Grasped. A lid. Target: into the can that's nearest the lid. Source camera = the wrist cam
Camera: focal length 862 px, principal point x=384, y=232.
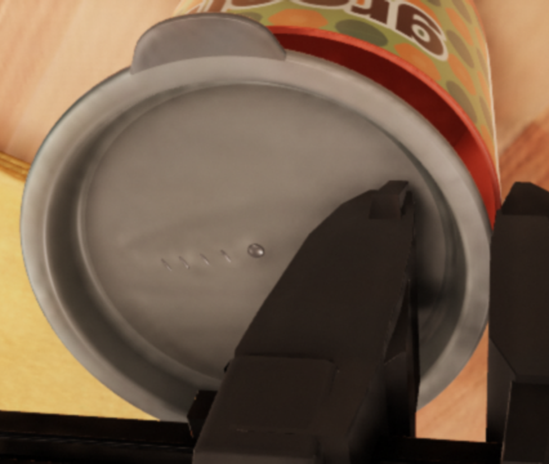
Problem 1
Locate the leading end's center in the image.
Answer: x=265, y=252

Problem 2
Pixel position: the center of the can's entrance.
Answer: x=296, y=218

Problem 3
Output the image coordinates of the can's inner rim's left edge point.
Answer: x=99, y=167

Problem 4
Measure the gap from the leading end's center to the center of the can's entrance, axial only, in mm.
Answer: 10 mm

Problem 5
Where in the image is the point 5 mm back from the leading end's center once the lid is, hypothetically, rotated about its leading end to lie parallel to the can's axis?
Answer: x=259, y=273

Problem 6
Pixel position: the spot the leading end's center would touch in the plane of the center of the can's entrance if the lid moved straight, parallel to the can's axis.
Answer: x=276, y=210

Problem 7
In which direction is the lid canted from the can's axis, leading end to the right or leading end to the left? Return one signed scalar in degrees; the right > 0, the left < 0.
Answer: 1

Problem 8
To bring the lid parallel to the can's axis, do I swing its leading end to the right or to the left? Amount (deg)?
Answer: Left, 1°

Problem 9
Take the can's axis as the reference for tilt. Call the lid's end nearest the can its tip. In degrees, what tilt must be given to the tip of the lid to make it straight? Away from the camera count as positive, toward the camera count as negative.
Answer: -5°

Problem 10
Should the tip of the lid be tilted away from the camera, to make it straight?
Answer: No
